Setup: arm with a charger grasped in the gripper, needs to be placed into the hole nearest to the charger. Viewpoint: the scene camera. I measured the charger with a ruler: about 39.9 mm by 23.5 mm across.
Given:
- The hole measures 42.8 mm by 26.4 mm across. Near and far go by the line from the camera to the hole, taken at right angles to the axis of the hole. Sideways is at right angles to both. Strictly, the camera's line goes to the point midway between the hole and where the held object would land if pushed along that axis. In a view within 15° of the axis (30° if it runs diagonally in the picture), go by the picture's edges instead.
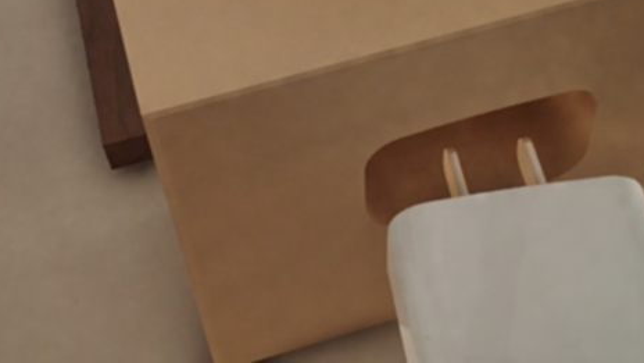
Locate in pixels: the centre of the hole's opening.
(480, 160)
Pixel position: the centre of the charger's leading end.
(484, 148)
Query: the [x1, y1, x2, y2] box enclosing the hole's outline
[363, 79, 603, 234]
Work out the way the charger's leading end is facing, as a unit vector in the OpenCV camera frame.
[-0.13, -0.73, 0.67]
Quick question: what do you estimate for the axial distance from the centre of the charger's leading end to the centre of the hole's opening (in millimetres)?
2.8 mm
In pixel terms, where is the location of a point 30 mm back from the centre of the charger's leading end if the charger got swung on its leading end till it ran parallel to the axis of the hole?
(564, 300)
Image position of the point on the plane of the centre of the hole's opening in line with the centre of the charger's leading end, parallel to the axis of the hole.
(478, 136)
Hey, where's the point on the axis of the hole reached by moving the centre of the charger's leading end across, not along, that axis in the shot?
(486, 172)
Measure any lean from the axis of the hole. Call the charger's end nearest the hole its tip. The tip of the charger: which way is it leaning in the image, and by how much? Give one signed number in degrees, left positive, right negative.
-8°
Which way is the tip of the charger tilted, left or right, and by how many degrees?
Right, 8 degrees
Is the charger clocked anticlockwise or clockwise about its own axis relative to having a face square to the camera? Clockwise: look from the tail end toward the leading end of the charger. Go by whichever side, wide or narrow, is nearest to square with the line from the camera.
clockwise
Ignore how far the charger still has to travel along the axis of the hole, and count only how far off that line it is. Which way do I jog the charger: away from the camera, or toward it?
away
